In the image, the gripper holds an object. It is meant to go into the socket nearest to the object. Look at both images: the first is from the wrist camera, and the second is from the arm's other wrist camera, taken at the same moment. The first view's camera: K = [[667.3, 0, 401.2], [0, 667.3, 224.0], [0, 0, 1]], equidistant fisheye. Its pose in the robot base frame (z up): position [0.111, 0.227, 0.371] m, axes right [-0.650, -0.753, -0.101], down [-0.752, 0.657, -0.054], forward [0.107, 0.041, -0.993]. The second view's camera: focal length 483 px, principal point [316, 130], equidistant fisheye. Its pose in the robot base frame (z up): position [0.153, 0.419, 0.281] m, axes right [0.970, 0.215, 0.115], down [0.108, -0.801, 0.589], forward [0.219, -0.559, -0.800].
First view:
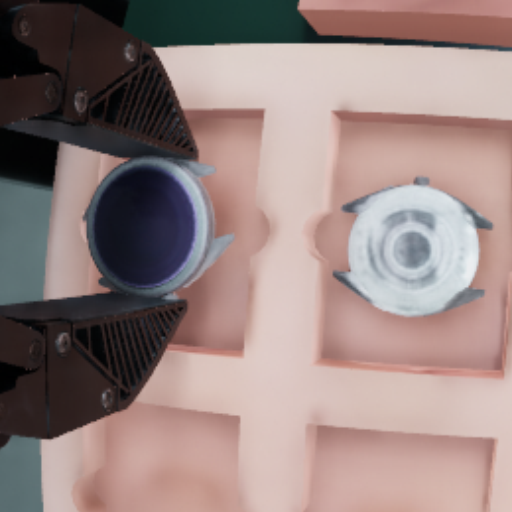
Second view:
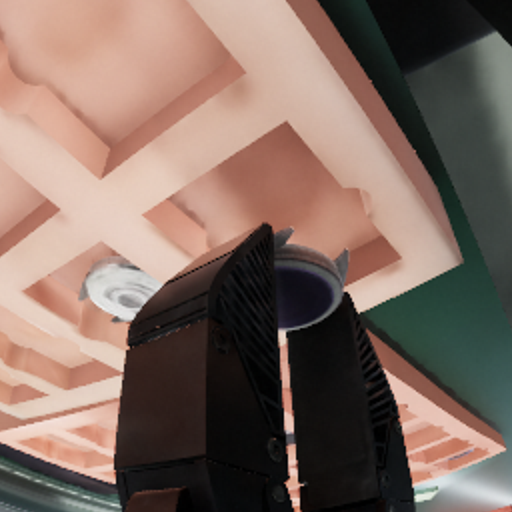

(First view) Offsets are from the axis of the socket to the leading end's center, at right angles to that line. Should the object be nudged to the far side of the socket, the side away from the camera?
Yes
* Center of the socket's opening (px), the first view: [168, 229]
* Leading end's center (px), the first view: [157, 227]
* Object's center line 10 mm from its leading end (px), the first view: [142, 226]
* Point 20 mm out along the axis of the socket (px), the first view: [140, 226]
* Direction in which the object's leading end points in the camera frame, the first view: [0.10, 0.04, 0.99]
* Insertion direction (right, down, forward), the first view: [0.10, 0.05, 0.99]
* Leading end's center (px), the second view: [276, 276]
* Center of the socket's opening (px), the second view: [281, 240]
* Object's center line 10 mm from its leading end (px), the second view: [278, 301]
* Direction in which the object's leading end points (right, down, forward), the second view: [-0.11, -0.58, 0.81]
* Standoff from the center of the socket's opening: 14.3 mm
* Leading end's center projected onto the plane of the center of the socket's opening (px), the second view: [274, 243]
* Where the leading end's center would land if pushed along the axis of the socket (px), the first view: [177, 229]
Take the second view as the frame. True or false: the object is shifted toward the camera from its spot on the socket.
False
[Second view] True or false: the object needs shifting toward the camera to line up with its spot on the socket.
True
